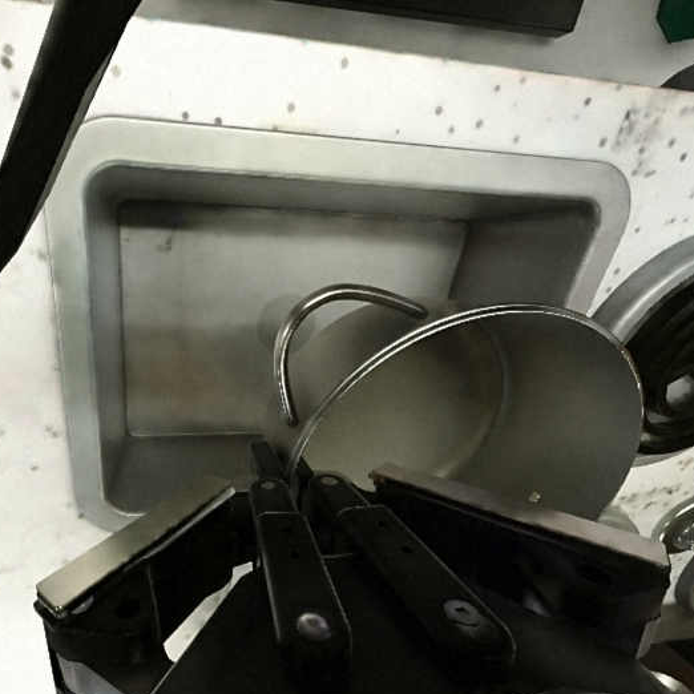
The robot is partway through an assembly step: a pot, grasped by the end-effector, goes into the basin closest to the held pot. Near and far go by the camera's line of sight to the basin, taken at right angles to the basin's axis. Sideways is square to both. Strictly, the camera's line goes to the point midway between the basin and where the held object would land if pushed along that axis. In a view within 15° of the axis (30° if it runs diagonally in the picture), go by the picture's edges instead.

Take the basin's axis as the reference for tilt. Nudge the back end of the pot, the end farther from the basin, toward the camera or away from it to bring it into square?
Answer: Away from it

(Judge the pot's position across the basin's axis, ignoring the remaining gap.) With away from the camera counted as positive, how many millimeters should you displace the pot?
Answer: -29 mm

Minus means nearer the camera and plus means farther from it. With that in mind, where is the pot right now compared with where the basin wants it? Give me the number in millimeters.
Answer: +29 mm

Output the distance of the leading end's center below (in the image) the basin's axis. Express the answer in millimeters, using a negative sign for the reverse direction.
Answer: 3

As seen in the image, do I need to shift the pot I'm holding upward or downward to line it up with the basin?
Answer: upward
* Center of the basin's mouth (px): (335, 373)
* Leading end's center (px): (376, 416)
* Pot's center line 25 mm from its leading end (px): (404, 440)
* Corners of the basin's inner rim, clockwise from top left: (81, 162), (610, 202), (483, 496), (105, 517)
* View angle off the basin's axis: 33°
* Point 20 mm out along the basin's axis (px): (355, 389)
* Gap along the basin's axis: 9 mm
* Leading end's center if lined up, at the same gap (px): (344, 380)
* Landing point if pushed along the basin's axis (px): (368, 408)
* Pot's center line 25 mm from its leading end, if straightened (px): (407, 441)
